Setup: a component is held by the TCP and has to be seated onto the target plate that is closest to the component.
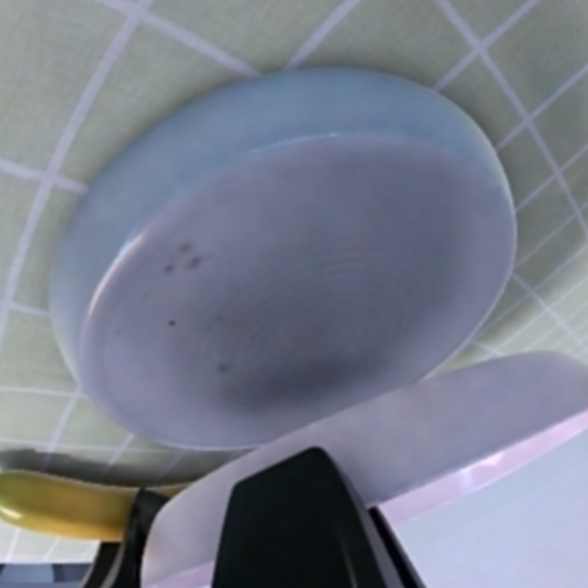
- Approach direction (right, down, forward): [-0.34, -0.80, 0.49]

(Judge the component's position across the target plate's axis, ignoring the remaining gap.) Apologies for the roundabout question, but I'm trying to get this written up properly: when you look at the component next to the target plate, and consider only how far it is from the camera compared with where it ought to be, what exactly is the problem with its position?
It's too far from the camera

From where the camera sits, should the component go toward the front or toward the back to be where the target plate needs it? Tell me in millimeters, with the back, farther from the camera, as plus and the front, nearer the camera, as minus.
-29.8 mm
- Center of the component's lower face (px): (371, 466)
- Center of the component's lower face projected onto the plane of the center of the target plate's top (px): (334, 380)
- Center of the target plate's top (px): (319, 347)
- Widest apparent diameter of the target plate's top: 461 px
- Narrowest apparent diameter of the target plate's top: 277 px
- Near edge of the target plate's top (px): (240, 164)
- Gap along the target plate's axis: 40.3 mm
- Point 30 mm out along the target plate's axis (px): (350, 418)

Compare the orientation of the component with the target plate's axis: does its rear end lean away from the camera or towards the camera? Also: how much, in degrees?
4° away

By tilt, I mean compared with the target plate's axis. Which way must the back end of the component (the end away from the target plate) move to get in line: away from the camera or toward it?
Toward it

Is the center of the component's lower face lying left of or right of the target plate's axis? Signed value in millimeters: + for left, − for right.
-0.2
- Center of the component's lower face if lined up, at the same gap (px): (362, 446)
